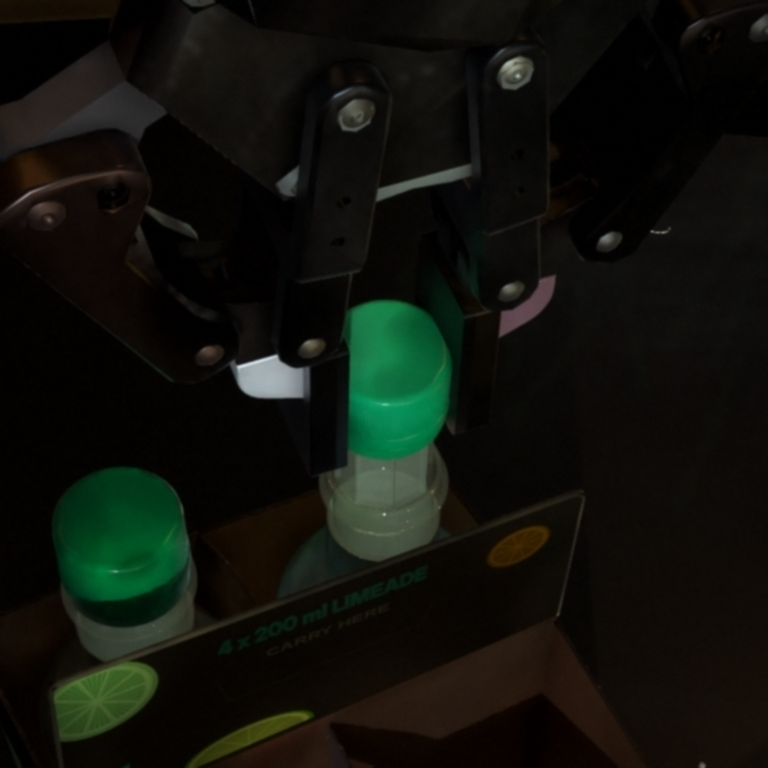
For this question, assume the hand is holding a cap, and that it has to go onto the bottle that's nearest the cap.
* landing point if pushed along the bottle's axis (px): (383, 419)
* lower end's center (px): (384, 406)
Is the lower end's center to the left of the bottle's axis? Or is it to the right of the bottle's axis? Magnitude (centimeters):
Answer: left, 0.01 cm
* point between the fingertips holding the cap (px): (382, 411)
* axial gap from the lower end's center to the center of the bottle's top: 0.40 cm
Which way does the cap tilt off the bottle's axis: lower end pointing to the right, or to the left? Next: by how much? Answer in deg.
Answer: left, 1°
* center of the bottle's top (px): (384, 422)
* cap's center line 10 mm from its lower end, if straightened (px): (384, 374)
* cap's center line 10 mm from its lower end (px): (385, 378)
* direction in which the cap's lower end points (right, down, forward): [-0.03, 0.55, 0.84]
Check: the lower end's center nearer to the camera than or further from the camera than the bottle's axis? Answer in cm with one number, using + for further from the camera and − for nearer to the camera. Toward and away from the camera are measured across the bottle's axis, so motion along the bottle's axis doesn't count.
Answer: 0.07
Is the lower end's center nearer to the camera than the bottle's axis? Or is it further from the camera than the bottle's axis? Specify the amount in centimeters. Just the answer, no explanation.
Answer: further, 0.07 cm
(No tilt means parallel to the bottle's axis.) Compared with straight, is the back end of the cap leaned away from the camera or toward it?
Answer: Toward the camera
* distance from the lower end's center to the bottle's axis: 0.07 cm
